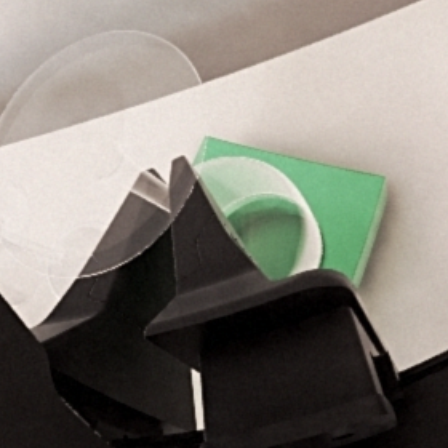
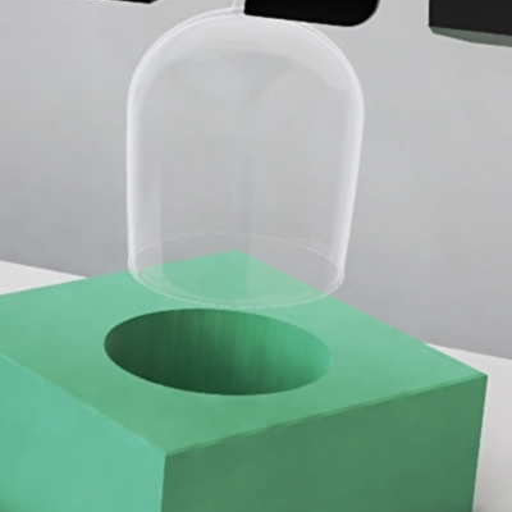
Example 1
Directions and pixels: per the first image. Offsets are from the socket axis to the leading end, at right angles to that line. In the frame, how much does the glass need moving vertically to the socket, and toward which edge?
3 mm, toward the top edge
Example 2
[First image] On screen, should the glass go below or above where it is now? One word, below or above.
above
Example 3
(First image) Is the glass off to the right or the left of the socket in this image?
The right
